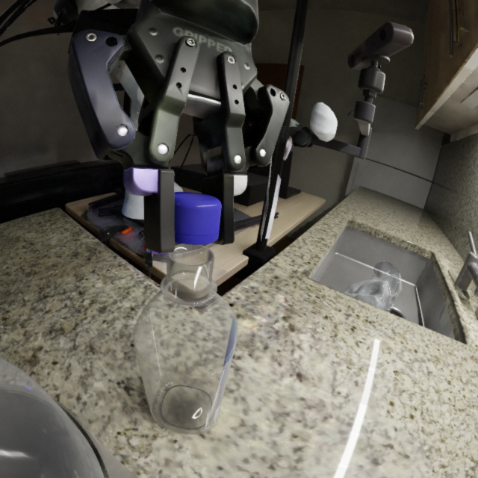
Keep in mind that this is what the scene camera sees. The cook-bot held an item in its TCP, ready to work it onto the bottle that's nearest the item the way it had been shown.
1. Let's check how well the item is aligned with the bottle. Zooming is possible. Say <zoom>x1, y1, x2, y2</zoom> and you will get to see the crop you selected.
<zoom>130, 180, 230, 280</zoom>
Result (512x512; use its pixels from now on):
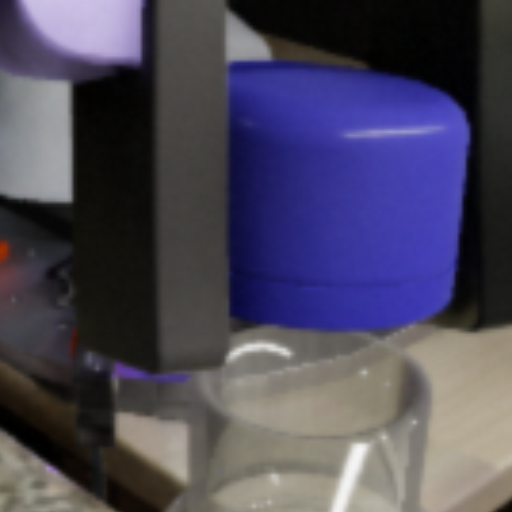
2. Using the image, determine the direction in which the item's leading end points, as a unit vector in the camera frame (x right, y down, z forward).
[-0.16, 0.94, 0.31]
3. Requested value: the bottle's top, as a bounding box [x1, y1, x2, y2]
[191, 323, 430, 445]
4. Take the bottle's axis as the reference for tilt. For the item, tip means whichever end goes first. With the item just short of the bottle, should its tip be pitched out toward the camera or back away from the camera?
Back away from the camera
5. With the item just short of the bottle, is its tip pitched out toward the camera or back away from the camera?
Out toward the camera
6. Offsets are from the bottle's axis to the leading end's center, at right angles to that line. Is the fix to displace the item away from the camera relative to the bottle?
No
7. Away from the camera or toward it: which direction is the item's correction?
Toward the camera.
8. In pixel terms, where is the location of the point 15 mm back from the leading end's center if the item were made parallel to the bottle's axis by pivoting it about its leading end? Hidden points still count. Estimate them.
(315,135)
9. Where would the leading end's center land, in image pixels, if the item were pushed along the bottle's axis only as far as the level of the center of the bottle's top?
(296,371)
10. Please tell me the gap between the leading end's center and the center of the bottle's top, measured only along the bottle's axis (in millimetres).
10.7 mm
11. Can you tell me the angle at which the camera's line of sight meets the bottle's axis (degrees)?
60 degrees
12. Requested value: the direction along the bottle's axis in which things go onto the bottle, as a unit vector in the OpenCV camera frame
[-0.15, 0.89, 0.42]
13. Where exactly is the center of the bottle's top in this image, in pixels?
(311,379)
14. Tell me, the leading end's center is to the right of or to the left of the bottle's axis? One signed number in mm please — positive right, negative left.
-1.6
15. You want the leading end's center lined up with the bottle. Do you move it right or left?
right
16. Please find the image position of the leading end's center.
(303,278)
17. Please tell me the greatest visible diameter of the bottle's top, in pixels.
241 px
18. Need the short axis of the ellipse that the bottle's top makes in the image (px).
120 px
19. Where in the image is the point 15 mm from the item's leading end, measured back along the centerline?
(319,131)
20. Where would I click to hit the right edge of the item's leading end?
(450,292)
